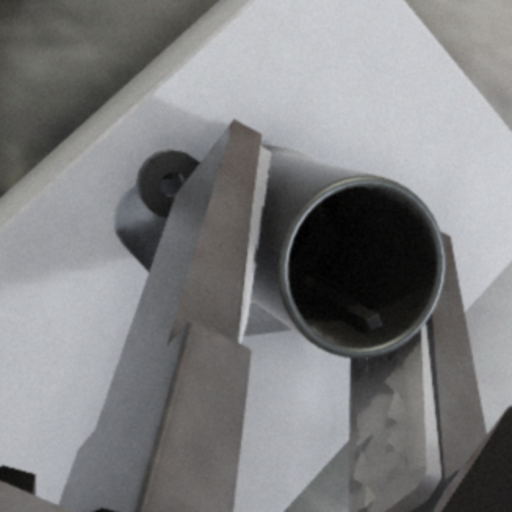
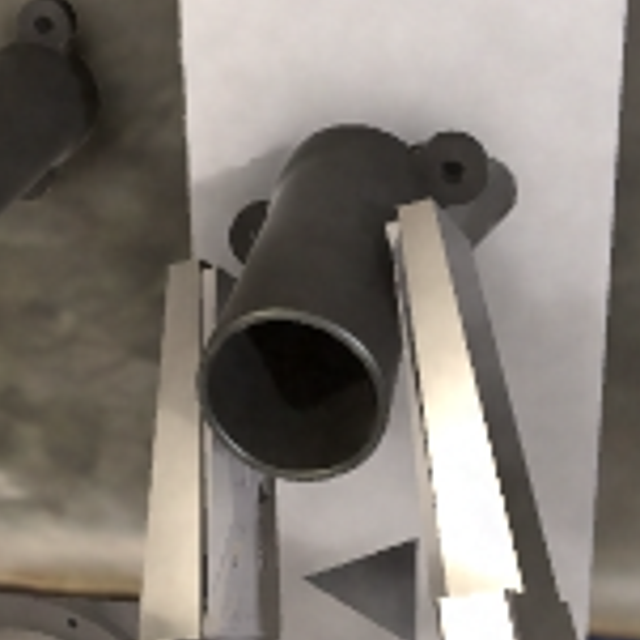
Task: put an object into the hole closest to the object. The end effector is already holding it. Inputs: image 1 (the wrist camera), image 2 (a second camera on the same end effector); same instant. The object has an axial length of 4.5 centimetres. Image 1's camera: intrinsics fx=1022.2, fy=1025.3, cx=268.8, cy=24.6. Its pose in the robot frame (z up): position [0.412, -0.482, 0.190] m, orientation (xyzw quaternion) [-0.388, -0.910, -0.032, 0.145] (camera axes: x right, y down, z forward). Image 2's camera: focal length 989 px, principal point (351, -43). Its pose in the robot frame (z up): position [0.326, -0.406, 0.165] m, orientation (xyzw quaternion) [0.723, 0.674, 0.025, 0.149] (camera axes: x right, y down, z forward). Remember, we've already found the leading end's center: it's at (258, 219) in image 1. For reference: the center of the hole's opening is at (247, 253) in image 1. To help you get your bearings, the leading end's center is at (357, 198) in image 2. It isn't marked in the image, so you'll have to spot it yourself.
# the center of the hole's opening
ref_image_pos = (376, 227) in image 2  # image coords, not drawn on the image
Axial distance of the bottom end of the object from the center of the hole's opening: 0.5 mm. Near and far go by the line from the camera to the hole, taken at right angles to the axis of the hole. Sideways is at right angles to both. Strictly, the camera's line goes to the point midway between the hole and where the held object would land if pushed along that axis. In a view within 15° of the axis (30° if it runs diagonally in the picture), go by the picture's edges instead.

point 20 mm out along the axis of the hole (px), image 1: (285, 276)
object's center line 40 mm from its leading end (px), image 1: (350, 260)
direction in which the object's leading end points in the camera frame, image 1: [-0.29, 0.06, 0.96]
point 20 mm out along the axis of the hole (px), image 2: (355, 305)
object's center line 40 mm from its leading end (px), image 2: (300, 370)
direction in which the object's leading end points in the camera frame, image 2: [0.17, -0.25, 0.95]
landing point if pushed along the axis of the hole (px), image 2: (357, 196)
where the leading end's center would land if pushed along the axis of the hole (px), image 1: (258, 218)
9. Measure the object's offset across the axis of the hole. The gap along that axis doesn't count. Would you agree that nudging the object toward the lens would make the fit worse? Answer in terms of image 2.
Yes
